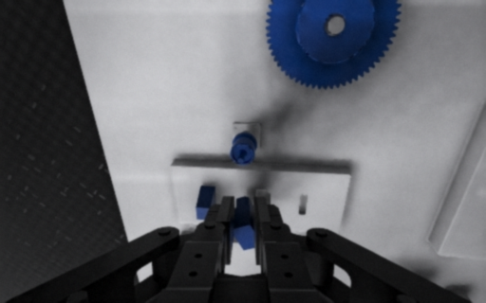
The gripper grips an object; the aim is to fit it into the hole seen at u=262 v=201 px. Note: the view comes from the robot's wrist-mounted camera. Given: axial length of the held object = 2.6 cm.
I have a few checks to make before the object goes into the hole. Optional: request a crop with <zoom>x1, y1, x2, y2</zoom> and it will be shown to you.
<zoom>200, 170, 300, 270</zoom>
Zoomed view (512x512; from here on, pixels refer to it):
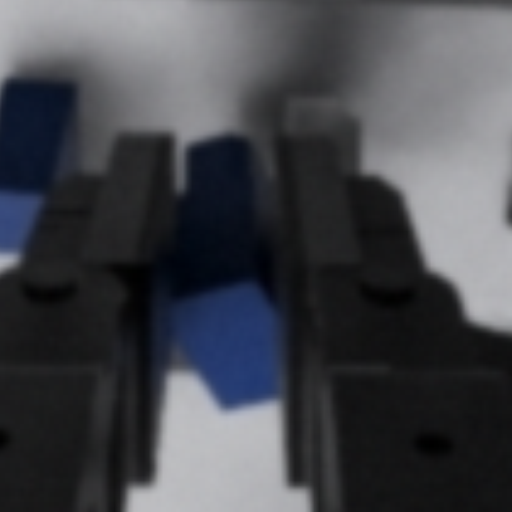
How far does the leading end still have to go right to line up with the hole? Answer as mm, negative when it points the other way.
+10.5
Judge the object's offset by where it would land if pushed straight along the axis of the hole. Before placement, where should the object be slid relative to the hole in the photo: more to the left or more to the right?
It should be slid more to the right.
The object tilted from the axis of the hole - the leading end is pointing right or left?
left
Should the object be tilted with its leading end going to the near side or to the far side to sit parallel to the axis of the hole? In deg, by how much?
far side, 8°
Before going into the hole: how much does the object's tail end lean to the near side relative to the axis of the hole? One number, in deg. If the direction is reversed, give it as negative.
-8
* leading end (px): [238, 179]
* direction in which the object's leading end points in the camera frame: [0.01, -0.58, 0.81]
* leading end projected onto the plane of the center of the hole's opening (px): [243, 149]
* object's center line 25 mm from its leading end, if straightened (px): [217, 318]
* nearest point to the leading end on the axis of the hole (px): [319, 190]
